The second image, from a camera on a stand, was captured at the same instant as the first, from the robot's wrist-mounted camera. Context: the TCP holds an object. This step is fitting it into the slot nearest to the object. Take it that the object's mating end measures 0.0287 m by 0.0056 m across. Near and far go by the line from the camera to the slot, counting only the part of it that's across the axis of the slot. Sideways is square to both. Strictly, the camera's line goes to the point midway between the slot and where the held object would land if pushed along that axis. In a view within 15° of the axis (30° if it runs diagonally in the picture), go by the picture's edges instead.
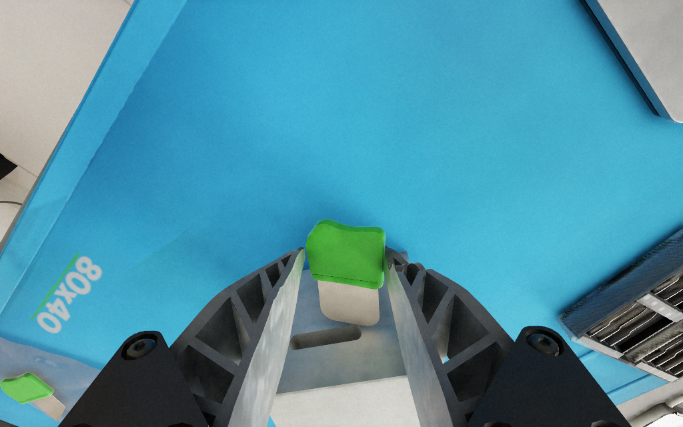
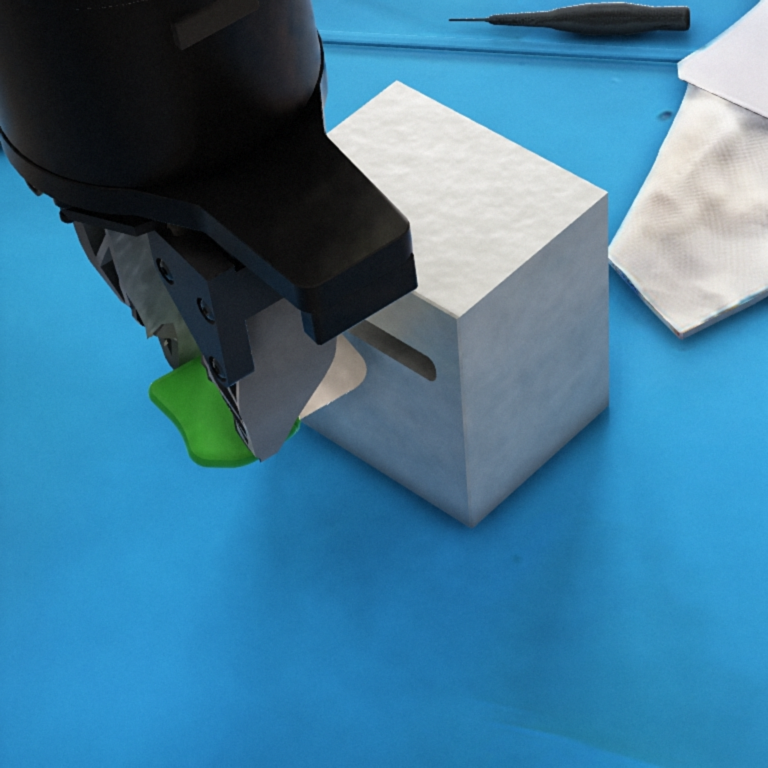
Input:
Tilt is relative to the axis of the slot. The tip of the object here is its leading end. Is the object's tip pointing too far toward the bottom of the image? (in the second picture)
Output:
Yes
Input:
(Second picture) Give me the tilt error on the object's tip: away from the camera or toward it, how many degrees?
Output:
Toward the camera, 6°
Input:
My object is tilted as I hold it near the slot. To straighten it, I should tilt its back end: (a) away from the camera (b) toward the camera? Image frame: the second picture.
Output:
b
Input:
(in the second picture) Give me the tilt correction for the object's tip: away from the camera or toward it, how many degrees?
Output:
Away from the camera, 6°
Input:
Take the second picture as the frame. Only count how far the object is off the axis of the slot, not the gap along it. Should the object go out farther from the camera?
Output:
No
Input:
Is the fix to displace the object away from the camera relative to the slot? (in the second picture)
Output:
No
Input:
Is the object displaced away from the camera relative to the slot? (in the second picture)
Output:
Yes
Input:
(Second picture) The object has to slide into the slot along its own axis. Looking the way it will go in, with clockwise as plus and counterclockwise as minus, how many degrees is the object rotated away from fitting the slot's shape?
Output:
+16°
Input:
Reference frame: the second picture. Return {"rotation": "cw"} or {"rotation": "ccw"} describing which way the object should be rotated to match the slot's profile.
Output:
{"rotation": "ccw"}
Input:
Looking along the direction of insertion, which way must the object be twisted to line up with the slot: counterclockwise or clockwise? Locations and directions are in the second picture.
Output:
counterclockwise
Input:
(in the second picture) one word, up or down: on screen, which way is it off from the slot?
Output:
up
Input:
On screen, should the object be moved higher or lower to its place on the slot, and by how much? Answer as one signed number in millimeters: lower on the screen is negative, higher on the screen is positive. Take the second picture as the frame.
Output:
-7.2 mm
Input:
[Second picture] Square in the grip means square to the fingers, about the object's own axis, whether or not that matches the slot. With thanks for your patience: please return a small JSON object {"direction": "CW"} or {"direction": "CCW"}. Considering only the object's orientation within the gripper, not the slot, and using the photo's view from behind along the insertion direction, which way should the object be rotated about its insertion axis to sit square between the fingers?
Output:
{"direction": "CCW"}
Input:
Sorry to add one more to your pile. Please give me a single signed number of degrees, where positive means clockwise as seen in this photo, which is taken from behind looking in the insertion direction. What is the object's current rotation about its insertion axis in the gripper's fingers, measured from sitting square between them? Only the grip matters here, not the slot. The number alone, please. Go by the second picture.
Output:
16
